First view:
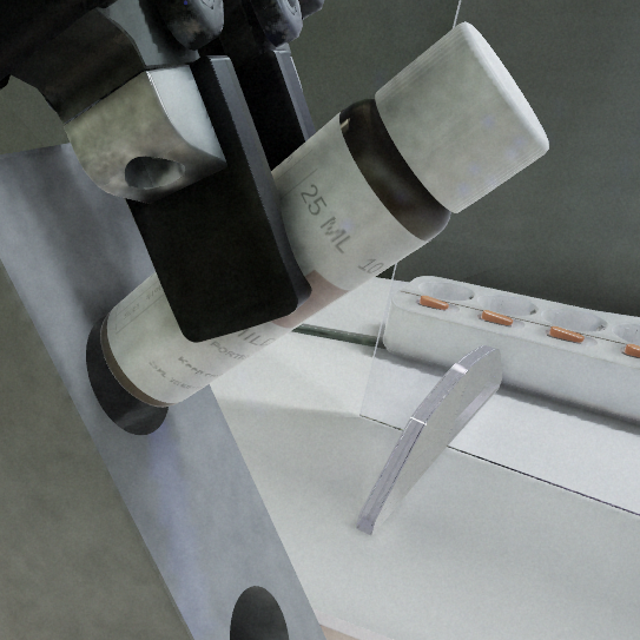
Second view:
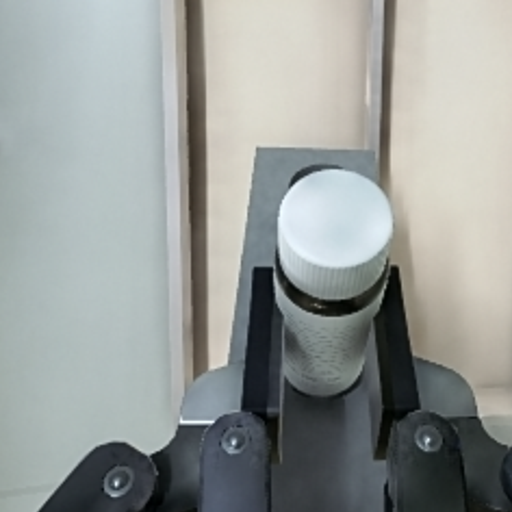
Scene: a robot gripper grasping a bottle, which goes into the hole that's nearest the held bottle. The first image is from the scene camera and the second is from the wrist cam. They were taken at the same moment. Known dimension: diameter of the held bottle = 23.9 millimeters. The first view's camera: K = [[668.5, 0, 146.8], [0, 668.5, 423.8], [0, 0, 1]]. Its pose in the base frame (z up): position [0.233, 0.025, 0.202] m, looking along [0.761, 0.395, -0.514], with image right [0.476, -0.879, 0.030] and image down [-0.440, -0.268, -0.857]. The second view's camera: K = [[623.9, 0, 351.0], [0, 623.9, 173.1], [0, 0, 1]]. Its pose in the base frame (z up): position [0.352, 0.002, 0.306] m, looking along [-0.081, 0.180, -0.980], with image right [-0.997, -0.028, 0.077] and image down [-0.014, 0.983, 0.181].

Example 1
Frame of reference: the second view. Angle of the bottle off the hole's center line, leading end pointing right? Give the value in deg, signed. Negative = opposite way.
-1
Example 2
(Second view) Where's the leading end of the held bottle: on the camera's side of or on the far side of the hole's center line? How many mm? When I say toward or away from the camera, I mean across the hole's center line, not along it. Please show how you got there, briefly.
The second view: leading end at (321, 356), hole at (323, 356)
The first view: leading end at (141, 359), hole at (130, 374)
Let g be the gap along the axis, d the offset away from the second view's camera, and s the offset to the right in the second view
s ≈ -0.6 mm
In the second view it looks 0.2 mm out along the axis: 0.52 g + 0.85 d = 0.2
In the first view it looks 3.2 mm out along the axis: 0.79 g + 0.07 d - 0.6 s = 3.2
Solving: g = 3.8 mm, d = -2.1 mm
Answer: Camera's side, 2.1 mm
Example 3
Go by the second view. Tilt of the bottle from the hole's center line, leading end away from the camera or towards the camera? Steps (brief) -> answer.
If it were straight, the bottle would be seen about 31° from end-on
It's seen about 18° from end-on
Its back end leans 31 - 18 = 13° towards the camera, so its leading end points away from the camera
Answer: Away
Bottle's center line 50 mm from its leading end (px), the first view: (338, 211)
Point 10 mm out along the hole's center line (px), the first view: (167, 360)
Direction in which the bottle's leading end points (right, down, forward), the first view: [-0.64, 0.42, 0.64]
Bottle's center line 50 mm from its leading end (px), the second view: (329, 280)
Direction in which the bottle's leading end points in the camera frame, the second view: [-0.07, 0.57, 0.82]
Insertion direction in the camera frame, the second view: [-0.06, 0.74, 0.67]
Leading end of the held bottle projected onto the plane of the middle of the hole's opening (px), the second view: (321, 363)
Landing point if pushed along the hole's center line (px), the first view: (128, 364)
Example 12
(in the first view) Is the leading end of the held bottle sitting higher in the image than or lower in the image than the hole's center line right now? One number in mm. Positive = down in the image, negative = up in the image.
-2.0
